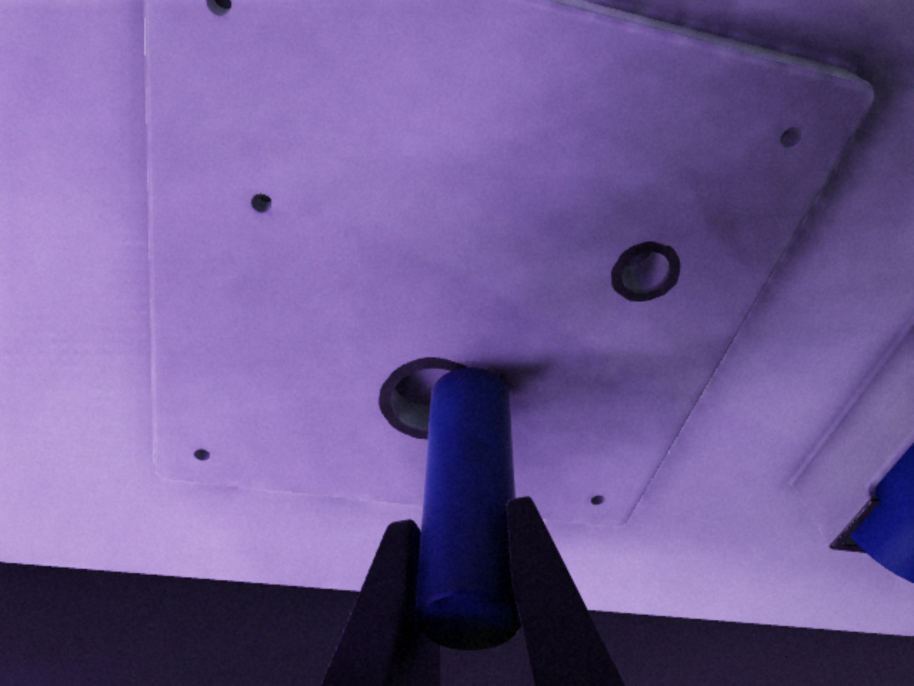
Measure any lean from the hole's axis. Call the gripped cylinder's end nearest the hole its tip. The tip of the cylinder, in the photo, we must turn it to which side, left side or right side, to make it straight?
left

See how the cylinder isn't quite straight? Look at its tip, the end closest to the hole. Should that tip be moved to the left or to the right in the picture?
Left

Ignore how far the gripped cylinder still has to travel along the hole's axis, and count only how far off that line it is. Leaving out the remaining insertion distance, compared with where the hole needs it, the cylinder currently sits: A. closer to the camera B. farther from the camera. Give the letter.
A

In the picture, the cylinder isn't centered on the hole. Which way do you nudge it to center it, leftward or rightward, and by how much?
Leftward, 8 mm

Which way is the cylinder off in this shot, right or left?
It's off to the right.

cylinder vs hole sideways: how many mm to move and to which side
8 mm, left
